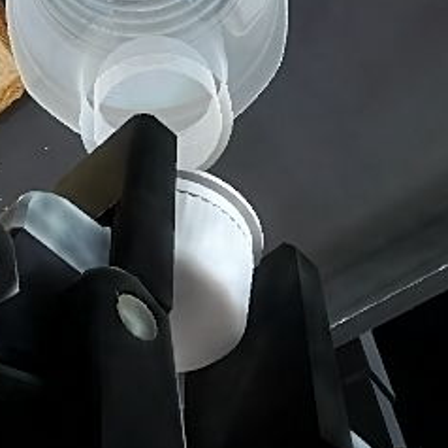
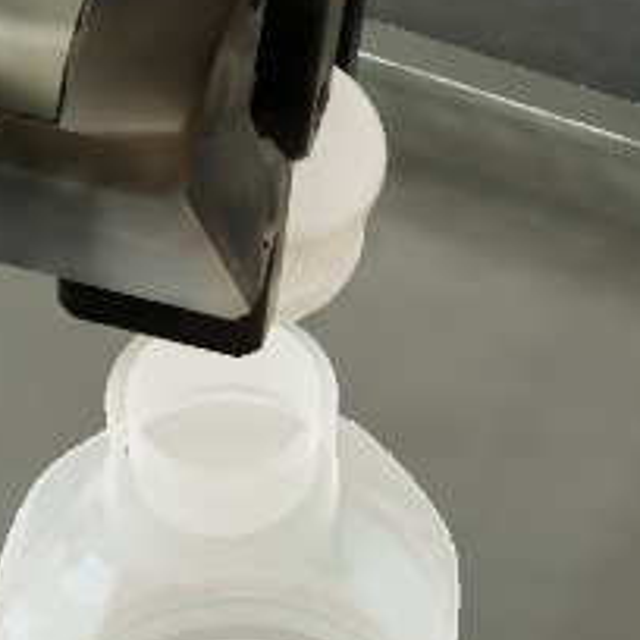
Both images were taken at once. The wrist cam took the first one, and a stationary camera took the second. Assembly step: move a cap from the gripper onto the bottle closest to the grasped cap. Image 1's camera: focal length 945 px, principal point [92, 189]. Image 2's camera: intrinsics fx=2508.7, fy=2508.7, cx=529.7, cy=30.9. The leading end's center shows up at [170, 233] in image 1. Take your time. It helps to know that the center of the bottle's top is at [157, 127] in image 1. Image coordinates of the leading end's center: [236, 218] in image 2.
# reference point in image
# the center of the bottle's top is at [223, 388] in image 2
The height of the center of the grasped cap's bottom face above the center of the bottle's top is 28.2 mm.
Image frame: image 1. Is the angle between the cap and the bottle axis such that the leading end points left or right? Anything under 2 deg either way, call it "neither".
right

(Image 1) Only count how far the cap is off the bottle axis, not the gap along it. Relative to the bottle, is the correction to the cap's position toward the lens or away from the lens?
Toward the lens

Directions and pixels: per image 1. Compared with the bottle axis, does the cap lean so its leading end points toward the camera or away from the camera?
toward

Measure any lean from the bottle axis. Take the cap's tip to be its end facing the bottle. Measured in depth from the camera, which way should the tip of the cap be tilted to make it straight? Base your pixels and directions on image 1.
Away from the camera
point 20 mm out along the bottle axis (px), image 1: [165, 191]
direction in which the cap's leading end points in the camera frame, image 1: [0.21, -0.63, 0.74]
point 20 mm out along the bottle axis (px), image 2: [221, 277]
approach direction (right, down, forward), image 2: [-0.07, 0.70, 0.71]
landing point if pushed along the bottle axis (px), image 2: [239, 378]
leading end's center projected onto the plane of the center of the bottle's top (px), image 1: [159, 138]

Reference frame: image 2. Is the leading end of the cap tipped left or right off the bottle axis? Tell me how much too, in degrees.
left, 12.0 deg
